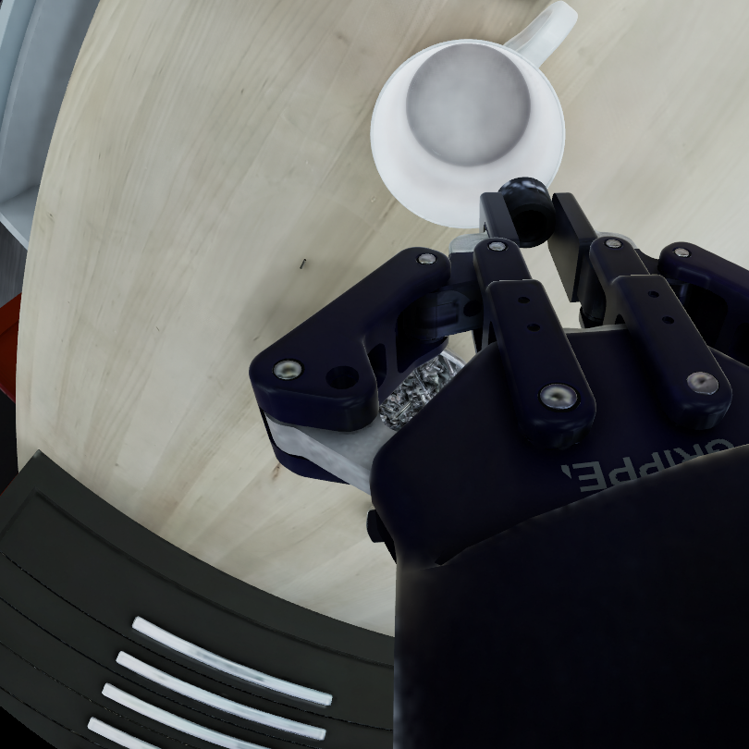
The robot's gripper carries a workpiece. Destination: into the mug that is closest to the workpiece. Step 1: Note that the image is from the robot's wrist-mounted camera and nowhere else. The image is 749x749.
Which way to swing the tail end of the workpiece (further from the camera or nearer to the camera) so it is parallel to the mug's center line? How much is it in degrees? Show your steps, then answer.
Leading end at (521, 201)
10 mm back along its center line: (526, 215)
If it were straight, that would be at (524, 211)
The difference has a component of 4.7 px further from the camera
At about 2.63 px/mm, that's 4.7 / 2.63 = 1.8 mm
Its tail end leans asin(1.8 / 10) = 10° that way, so its leading end points nearer to the camera
Final answer: 10 degrees nearer
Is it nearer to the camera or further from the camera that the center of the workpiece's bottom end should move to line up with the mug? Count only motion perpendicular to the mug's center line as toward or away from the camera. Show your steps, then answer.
Leading end at (521, 201), mug at (467, 138)
Gap along the axis ≈ 5.8 mm
Pushed straight in, it lands at (520, 195)
Its miss has a component of 64.0 px further from the camera
Scale that way ≈ 2.58 px/mm
Offset = 64.0 / 2.58 = 24.8 mm
Final answer: nearer
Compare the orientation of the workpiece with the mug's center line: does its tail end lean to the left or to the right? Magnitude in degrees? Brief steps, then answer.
Leading end at (521, 201)
10 mm back along its center line: (526, 215)
If it were straight, that would be at (524, 211)
The difference has a component of 0.9 px to the right
At about 2.86 px/mm, that's 0.9 / 2.86 = 0.3 mm
Its tail end leans asin(0.3 / 10) = 2° that way, so its leading end points to the left
Final answer: 2 degrees right
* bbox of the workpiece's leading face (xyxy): [494, 176, 549, 224]
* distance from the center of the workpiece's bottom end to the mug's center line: 29.8 mm
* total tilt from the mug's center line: 11 degrees
